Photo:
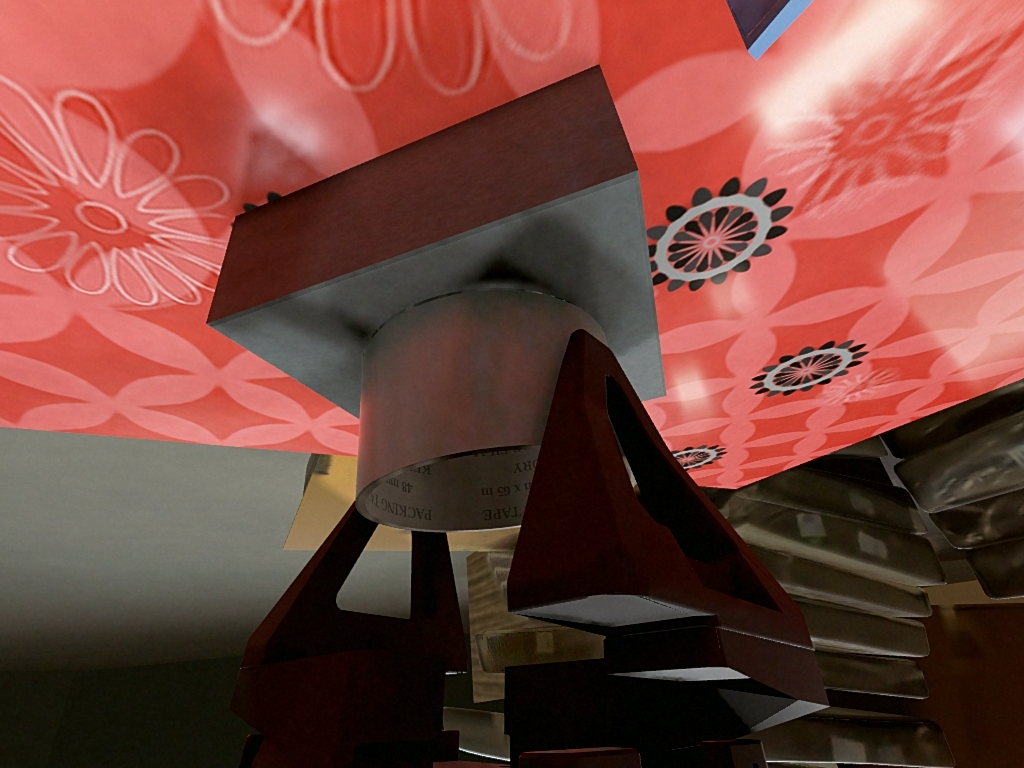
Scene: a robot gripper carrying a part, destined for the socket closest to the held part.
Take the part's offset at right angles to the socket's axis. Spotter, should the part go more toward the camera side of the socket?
No
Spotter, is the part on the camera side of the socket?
Yes
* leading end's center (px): (487,370)
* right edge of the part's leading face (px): (605,359)
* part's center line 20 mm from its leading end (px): (493,422)
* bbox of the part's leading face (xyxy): [362, 290, 606, 422]
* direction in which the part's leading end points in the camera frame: [-0.11, -0.87, 0.49]
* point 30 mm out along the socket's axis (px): (493,447)
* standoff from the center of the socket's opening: 3.0 mm
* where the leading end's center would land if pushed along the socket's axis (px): (487,363)
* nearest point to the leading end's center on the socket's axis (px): (487,375)
